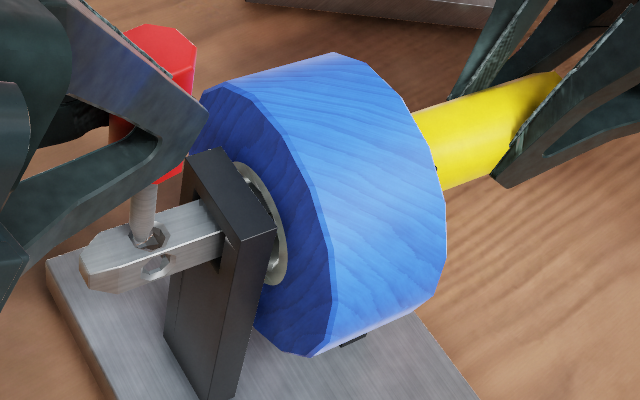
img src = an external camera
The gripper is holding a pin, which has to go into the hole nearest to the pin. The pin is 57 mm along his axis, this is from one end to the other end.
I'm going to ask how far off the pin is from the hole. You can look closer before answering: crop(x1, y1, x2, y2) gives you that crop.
crop(80, 170, 200, 290)
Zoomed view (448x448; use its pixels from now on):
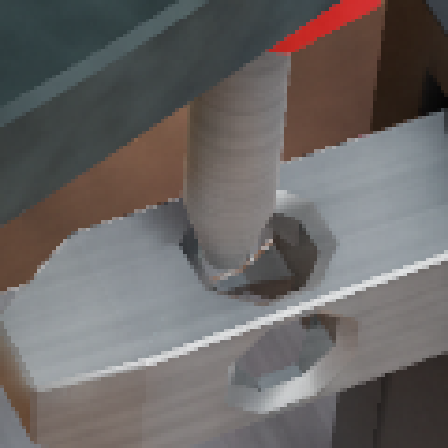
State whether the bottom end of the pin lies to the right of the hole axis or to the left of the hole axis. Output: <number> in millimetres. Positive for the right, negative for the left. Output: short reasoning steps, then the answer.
Lower end at (224, 257), hole at (259, 244)
Gap along the axis ≈ 0.7 mm
Pushed straight in, it lands at (224, 263)
Its miss has a component of 33.7 px to the left
Scale that way ≈ 16.48 px/mm
Offset = 33.7 / 16.48 = 2.0 mm
So: -2.0
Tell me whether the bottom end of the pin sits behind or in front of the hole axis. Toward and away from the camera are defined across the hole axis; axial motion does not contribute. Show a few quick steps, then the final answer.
Lower end at (224, 257), hole at (259, 244)
Gap along the axis ≈ 0.7 mm
Pushed straight in, it lands at (224, 263)
Its miss has a component of 22.2 px toward the viewer
Scale that way ≈ 12.88 px/mm
Offset = 22.2 / 12.88 = 1.7 mm
So: In front
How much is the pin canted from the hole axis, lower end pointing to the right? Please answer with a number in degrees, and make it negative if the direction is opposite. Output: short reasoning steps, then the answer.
Lower end at (224, 257)
10 mm back along its center line: (233, 153)
If it were straight, that would be at (232, 154)
The difference has a component of 0.2 px to the right
At about 17.19 px/mm, that's 0.2 / 17.19 = 0.0 mm
Its upper end leans asin(0.0 / 10) = 0° that way
So: 0
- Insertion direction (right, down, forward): [-0.19, 0.64, 0.75]
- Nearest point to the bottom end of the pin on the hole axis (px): (260, 237)
